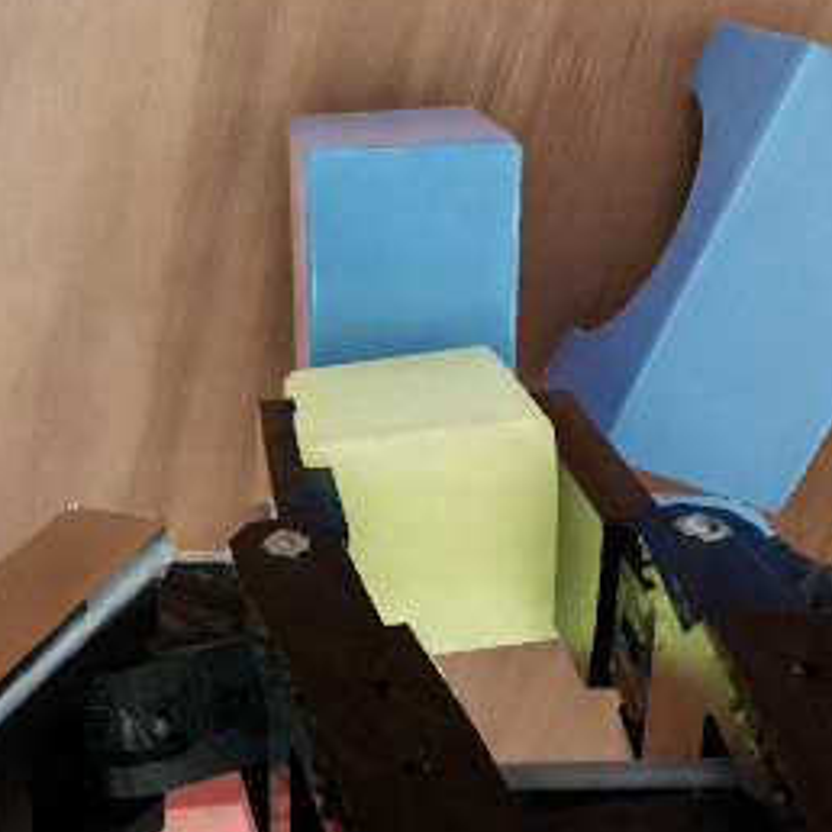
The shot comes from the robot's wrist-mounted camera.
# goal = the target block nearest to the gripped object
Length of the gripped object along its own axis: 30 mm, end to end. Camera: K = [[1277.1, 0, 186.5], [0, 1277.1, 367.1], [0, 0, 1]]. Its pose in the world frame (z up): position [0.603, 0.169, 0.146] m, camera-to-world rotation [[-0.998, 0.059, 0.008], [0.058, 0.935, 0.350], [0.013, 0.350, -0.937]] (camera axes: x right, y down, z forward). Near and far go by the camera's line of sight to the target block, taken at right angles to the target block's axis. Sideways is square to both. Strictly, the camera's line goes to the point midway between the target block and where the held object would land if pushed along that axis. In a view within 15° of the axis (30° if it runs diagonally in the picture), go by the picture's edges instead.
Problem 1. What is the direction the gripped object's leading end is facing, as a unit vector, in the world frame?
[0.00, 0.06, -1.00]
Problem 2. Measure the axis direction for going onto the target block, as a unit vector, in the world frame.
[0.00, 0.00, -1.00]
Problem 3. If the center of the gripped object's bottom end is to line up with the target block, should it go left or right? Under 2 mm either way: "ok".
right
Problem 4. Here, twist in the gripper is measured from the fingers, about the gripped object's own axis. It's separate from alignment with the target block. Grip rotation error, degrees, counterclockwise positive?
+7°
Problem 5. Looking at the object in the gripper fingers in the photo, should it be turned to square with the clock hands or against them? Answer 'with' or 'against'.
with
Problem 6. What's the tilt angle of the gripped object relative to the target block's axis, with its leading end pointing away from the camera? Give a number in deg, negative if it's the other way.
3
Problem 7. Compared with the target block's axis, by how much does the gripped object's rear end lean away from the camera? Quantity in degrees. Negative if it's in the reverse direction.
-3
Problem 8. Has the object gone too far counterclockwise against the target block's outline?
Yes
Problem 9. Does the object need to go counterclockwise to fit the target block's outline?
No
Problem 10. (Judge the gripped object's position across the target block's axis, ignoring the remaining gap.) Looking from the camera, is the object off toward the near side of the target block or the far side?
Far side
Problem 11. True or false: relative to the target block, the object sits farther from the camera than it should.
True
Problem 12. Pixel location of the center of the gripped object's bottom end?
(398, 453)
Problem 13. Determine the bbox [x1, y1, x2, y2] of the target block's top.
[303, 137, 525, 564]
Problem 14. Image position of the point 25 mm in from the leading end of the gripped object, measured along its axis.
(433, 528)
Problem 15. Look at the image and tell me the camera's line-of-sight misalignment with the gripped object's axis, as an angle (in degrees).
23 deg
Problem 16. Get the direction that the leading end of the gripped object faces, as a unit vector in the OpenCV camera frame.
[-0.01, -0.30, 0.95]
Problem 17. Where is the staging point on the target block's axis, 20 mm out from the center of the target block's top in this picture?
(442, 421)
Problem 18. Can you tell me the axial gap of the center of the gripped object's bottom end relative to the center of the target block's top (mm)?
1 mm
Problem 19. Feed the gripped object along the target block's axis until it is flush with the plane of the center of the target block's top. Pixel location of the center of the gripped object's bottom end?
(396, 450)
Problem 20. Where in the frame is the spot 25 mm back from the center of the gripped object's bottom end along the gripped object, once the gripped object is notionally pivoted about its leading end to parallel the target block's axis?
(432, 539)
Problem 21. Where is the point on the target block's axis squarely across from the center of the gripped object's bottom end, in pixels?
(414, 366)
